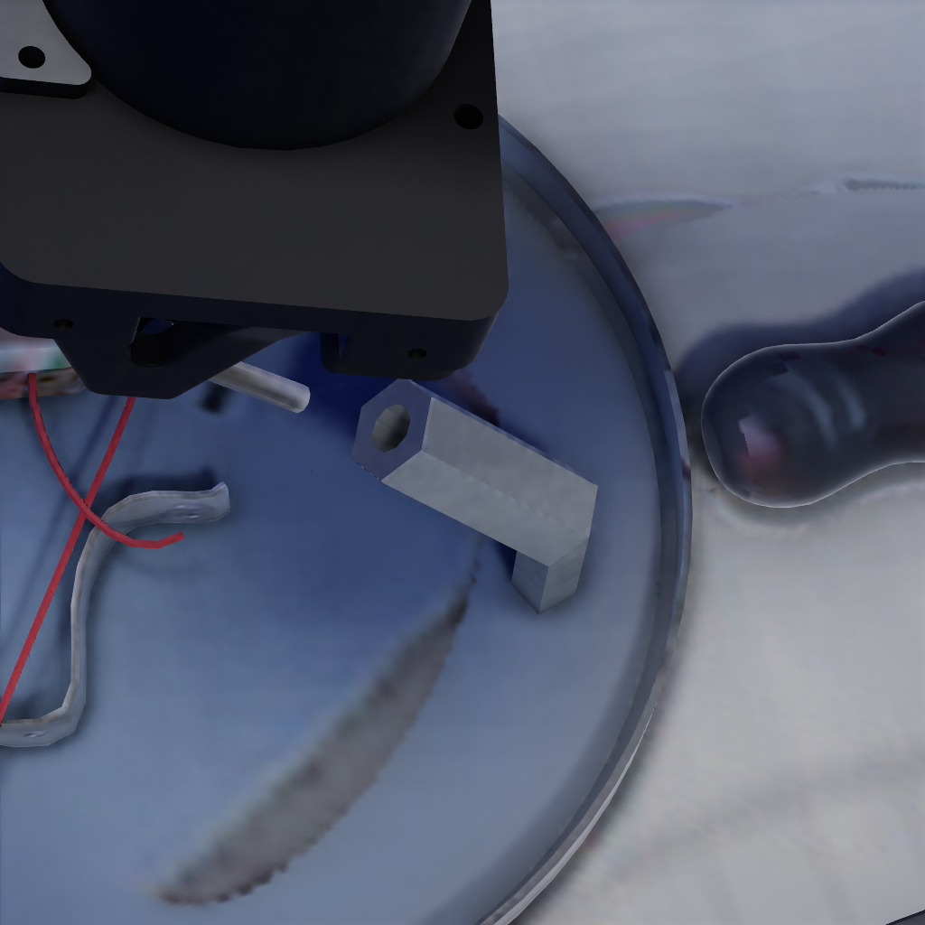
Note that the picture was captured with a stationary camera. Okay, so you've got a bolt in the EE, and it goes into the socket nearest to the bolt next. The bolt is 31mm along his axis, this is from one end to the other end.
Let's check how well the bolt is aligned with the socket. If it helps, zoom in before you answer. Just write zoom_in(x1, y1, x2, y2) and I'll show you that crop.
zoom_in(180, 260, 440, 520)
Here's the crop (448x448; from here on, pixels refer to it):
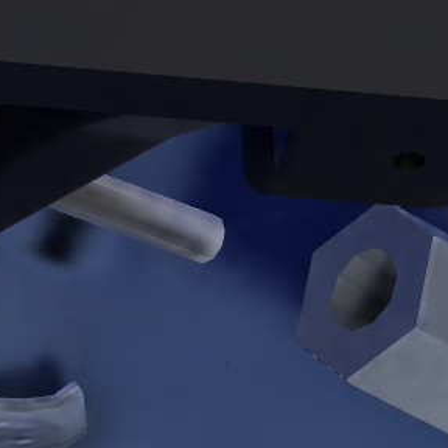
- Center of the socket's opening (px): [363, 289]
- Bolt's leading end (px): [207, 238]
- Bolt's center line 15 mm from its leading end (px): [87, 194]
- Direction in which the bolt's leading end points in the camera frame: [0.71, 0.26, 0.65]
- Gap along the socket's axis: 12.6 mm
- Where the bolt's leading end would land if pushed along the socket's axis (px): [298, 285]
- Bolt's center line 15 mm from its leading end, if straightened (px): [96, 181]
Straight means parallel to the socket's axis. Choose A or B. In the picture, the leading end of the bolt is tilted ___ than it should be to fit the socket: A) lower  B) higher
B
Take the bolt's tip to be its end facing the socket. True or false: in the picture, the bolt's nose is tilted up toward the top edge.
True
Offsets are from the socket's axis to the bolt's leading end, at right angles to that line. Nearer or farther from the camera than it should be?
farther
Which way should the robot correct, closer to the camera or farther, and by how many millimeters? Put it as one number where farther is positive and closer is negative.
-8.7 mm
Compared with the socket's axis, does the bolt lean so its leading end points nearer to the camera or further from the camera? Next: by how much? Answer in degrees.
Nearer, 1.2 deg
